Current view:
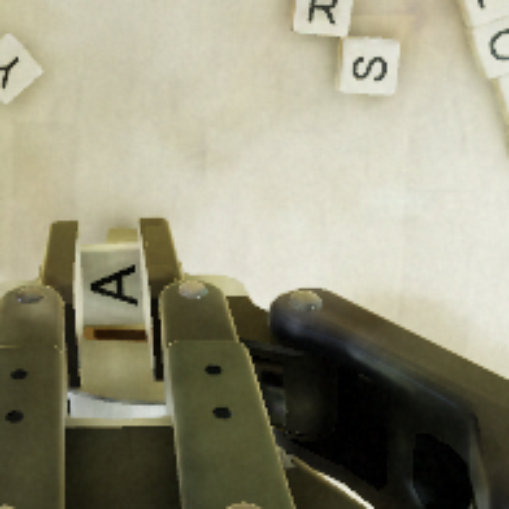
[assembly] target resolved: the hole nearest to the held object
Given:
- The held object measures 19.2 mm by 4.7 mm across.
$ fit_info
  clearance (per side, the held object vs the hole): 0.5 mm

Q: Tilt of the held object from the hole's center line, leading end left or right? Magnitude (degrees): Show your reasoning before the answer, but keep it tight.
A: Leading end at (113, 321)
10 mm back along its center line: (111, 282)
If it were straight, that would be at (113, 282)
The difference has a component of 2.2 px left
At about 4.11 px/mm, that's 2.2 / 4.11 = 0.5 mm
Its back end leans asin(0.5 / 10) = 3° that way, so its leading end points right
Final answer: right, 3°
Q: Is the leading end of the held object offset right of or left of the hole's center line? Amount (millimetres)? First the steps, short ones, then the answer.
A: Leading end at (113, 321), hole at (134, 335)
Gap along the axis ≈ 3.4 mm
Pushed straight in, it lands at (113, 335)
Its miss has a component of 21.4 px left
Scale that way ≈ 4.09 px/mm
Offset = 21.4 / 4.09 = 5.2 mm
Final answer: left, 5.2 mm
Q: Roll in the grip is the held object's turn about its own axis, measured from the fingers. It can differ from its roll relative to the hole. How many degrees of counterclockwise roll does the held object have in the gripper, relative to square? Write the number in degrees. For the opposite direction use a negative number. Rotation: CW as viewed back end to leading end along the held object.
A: 1
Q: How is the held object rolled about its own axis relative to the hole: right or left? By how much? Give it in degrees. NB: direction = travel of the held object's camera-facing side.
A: right, 1°
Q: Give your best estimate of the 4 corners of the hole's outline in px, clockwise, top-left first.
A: (94, 328), (175, 331), (177, 342), (93, 339)
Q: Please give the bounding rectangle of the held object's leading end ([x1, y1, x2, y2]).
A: [74, 316, 153, 327]
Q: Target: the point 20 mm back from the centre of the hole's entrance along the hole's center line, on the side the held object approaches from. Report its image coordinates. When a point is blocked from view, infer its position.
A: (135, 256)
